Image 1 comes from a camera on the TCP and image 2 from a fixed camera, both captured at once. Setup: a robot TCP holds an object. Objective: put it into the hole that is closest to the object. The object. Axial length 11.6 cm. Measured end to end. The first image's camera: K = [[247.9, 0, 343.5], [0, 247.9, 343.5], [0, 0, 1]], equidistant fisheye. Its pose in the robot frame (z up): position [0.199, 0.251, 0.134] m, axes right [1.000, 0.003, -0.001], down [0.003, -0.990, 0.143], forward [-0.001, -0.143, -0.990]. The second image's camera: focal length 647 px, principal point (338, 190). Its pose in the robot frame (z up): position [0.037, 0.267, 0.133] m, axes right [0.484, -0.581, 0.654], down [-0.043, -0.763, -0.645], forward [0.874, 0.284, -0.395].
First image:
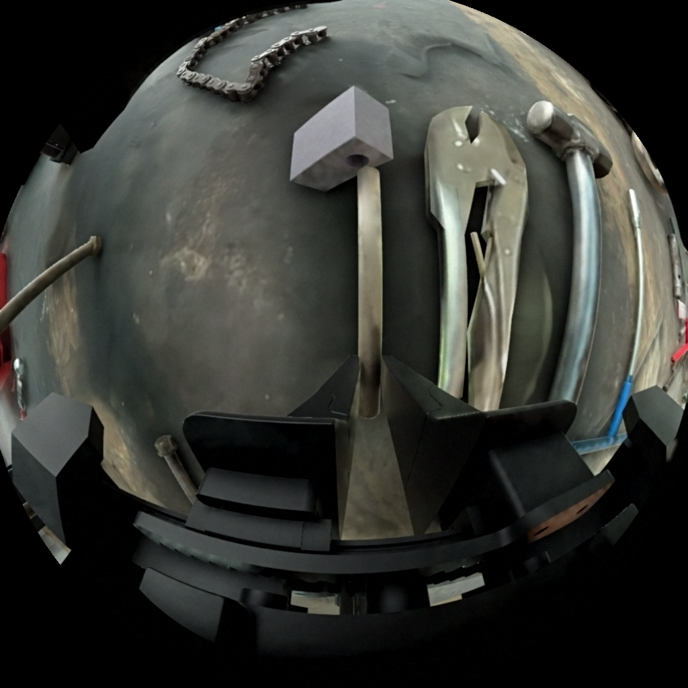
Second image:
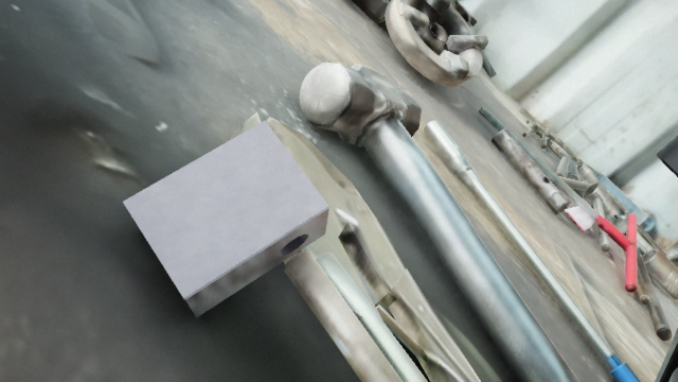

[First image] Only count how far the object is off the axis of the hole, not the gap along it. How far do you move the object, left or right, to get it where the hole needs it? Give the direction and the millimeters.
5.0 mm left

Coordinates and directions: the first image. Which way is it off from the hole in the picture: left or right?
Right

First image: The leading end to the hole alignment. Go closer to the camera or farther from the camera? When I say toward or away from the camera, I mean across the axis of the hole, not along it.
closer

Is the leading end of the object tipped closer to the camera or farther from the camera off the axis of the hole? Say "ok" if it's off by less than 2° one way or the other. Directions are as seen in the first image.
ok

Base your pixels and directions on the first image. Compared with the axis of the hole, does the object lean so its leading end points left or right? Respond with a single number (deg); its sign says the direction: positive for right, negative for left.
0
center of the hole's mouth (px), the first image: (357, 160)
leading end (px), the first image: (368, 170)
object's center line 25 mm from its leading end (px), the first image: (369, 216)
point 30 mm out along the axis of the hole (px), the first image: (357, 218)
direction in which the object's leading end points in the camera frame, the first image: [0.00, -0.99, -0.15]
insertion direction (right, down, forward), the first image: [0.00, -0.99, -0.14]
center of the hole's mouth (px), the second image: (293, 245)
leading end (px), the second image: (295, 258)
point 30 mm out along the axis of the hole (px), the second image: (350, 325)
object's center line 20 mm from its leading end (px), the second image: (331, 309)
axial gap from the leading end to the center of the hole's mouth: 1.9 mm
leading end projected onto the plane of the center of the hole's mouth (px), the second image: (292, 253)
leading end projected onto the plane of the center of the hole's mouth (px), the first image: (368, 167)

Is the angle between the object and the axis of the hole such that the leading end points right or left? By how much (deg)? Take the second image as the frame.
0°

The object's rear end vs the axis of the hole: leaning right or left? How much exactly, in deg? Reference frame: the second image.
0°
